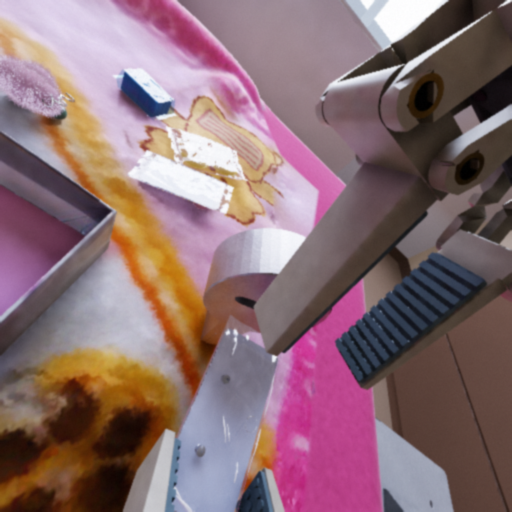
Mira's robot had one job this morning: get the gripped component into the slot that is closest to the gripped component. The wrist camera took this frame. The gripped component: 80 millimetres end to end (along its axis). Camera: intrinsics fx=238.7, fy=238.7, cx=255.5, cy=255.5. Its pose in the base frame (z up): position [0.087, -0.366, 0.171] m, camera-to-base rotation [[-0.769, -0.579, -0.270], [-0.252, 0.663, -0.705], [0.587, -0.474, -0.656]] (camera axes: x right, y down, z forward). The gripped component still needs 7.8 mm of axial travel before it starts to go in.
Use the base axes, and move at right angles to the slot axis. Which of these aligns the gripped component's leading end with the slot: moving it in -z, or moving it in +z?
+z
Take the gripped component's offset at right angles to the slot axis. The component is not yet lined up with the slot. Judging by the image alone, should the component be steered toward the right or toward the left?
Toward the right
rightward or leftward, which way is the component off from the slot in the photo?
leftward
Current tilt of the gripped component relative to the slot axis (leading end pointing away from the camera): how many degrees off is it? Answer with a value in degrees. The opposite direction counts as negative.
-3
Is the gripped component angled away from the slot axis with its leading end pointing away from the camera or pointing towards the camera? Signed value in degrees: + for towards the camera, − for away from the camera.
3
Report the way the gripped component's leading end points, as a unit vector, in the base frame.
[0.03, -0.98, 0.21]
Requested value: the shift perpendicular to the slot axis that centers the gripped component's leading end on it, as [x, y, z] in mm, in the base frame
[3.0, 0.7, 10.7]
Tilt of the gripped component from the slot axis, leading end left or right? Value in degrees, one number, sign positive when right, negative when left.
16
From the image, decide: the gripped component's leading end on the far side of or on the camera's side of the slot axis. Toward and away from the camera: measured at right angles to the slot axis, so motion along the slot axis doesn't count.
far side
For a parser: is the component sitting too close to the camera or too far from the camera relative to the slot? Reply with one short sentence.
It is too far from the camera.
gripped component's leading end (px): (258, 331)
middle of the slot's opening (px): (266, 310)
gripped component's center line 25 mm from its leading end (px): (240, 379)
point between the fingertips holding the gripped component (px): (208, 473)
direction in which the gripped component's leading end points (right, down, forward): [0.34, -0.77, 0.54]
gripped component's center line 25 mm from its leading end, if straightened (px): (254, 381)
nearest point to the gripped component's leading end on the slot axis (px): (265, 323)
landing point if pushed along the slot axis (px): (259, 317)
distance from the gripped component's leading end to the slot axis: 11 mm
